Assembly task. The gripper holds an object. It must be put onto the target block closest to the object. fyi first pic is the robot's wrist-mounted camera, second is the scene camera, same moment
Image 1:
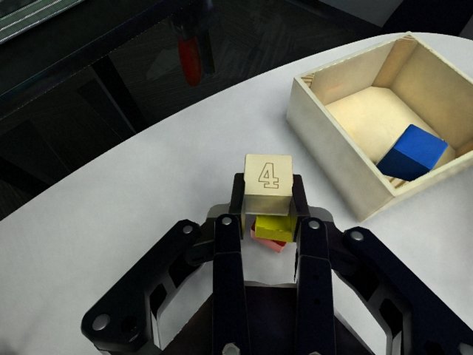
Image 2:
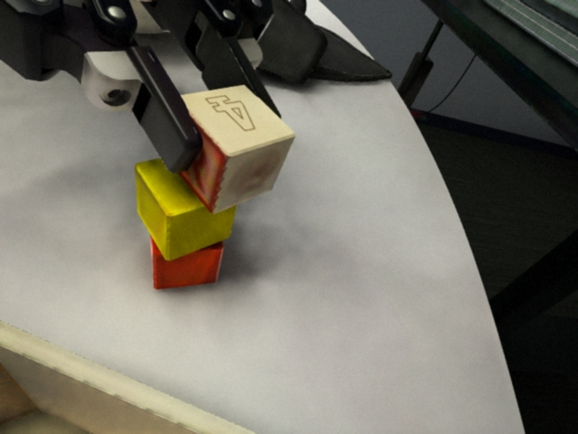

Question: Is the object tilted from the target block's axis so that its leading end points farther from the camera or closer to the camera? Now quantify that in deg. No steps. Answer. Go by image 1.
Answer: Closer, 5°
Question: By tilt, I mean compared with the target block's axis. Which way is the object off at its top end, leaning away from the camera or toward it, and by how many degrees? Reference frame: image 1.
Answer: Away from the camera, 5°
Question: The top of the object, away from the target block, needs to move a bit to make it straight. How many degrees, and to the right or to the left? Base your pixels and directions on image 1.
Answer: 2° to the right
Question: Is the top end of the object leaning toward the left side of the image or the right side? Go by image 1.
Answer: Left side
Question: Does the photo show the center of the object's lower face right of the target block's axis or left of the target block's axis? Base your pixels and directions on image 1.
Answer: Left
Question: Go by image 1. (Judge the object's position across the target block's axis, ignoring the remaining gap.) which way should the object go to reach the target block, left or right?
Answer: right
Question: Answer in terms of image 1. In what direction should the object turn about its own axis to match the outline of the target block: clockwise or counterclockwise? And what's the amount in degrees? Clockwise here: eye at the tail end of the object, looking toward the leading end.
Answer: Clockwise, 6°
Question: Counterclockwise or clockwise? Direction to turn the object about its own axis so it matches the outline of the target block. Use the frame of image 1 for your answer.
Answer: Clockwise
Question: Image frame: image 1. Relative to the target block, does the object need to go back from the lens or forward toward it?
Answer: Forward toward the lens, 6.3 mm.
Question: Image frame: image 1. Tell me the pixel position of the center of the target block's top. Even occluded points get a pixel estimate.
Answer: [279, 209]
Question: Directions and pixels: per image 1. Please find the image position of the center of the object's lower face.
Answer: [266, 195]
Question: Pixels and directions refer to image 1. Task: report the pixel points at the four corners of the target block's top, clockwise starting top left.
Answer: [260, 186], [303, 192], [300, 234], [254, 227]
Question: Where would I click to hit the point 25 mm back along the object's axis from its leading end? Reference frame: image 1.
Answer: [267, 176]
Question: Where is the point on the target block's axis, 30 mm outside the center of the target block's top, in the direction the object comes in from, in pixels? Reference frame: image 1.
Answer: [284, 191]
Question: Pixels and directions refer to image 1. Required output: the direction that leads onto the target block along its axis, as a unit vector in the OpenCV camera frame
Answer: [0.06, 0.45, 0.89]
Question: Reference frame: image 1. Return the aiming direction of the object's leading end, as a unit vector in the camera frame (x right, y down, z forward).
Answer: [0.06, 0.54, 0.84]
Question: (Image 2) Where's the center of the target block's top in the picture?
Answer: [188, 177]
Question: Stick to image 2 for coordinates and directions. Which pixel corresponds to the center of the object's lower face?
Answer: [221, 175]
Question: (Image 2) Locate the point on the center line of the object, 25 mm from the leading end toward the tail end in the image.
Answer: [235, 124]
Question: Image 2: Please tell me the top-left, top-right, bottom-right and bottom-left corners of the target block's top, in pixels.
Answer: [132, 161], [204, 147], [242, 193], [167, 216]
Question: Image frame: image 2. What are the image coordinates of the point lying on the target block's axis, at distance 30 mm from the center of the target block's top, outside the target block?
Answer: [193, 108]
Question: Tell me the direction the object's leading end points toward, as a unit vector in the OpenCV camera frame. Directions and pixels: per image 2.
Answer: [-0.33, 0.61, 0.72]
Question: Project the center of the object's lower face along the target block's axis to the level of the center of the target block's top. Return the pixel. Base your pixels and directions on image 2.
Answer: [220, 183]
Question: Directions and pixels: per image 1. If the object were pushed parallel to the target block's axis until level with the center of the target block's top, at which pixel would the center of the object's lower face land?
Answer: [266, 197]
